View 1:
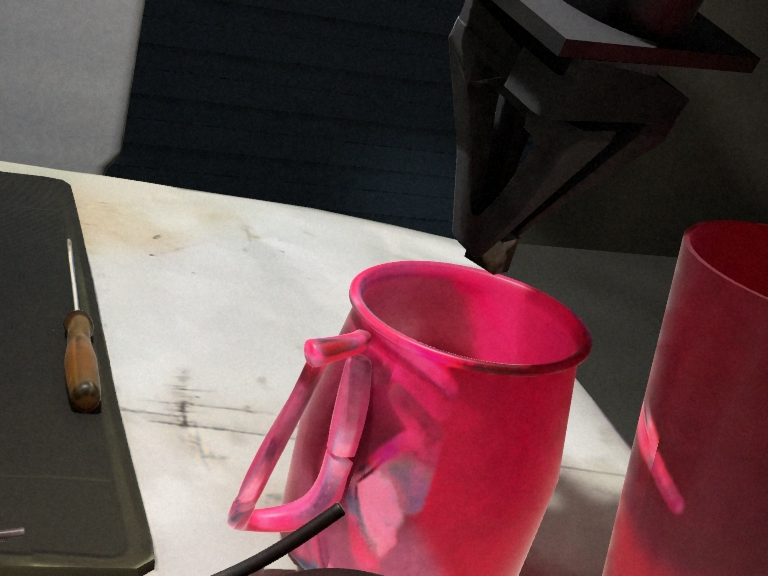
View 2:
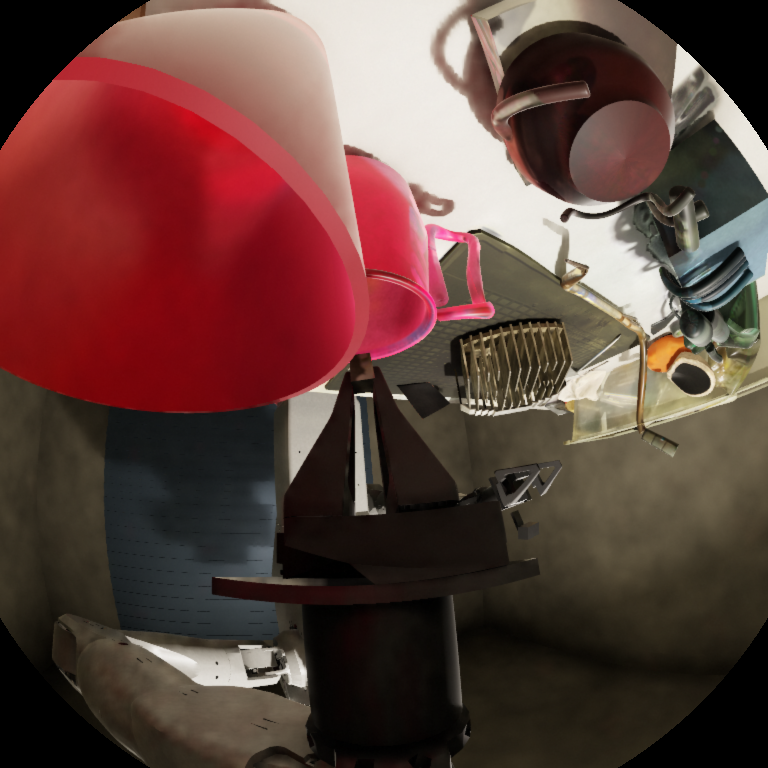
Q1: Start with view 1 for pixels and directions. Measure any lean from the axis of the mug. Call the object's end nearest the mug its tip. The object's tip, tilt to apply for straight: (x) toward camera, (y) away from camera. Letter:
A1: x
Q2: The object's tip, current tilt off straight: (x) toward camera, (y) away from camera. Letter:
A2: y
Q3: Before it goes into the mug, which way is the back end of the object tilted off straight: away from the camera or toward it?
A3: The back end is tilted 3° toward the camera.
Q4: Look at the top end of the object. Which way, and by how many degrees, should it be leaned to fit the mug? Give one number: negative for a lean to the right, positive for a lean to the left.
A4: +3°
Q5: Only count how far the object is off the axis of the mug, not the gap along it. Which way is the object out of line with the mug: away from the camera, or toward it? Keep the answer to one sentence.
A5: It is out of line toward the camera.
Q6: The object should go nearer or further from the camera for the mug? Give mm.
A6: Further, 7 mm.
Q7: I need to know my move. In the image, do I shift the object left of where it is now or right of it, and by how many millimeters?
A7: Left of it, 1 mm
